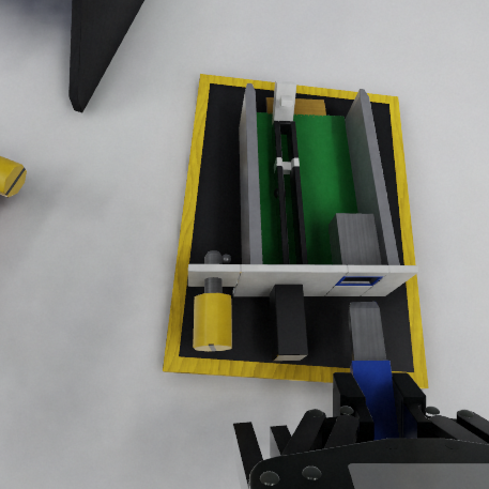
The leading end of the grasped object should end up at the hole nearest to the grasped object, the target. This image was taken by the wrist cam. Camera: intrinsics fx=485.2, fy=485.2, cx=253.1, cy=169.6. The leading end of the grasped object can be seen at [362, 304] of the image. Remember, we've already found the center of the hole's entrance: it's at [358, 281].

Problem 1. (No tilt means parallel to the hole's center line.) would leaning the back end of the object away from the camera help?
yes
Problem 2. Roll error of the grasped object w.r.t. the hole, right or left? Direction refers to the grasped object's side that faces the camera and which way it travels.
Left
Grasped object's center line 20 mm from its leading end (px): [368, 355]
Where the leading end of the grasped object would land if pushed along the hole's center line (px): [359, 281]
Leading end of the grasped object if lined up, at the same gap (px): [362, 304]
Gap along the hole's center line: 9.4 mm
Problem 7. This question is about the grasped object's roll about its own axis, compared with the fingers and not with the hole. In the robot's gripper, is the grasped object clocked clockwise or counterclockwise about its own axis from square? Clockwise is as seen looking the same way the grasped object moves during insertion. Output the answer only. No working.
Counterclockwise
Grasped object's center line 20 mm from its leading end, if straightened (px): [369, 356]
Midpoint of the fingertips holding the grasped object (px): [370, 395]
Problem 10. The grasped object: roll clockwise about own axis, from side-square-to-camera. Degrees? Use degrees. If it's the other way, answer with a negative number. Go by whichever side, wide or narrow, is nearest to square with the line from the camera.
6
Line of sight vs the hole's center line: 75°
